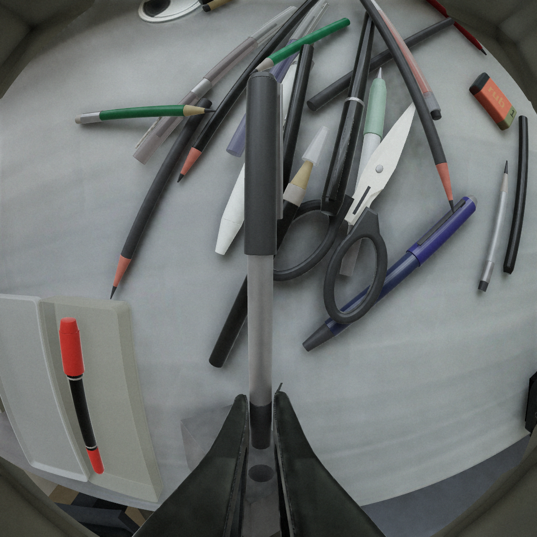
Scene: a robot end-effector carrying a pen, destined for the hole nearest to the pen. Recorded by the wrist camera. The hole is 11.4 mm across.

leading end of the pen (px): x=261, y=442
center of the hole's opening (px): x=261, y=473
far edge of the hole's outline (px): x=261, y=464
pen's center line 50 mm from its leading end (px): x=260, y=336
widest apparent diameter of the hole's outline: 26 px
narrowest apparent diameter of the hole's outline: 17 px
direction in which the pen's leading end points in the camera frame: [-0.01, 0.99, 0.15]
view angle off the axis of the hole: 42°
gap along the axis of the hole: 15.8 mm
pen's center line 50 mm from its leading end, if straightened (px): x=262, y=333
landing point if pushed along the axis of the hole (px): x=260, y=467

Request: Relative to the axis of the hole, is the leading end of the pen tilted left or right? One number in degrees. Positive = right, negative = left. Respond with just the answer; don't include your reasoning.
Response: 1

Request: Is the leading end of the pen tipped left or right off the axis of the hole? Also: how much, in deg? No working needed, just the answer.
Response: right, 1°

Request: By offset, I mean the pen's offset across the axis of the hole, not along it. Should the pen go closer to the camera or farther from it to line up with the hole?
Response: Closer

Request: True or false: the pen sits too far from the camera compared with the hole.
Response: True

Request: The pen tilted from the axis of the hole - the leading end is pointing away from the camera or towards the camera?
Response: away

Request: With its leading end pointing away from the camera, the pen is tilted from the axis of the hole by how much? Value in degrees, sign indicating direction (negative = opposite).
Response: 3
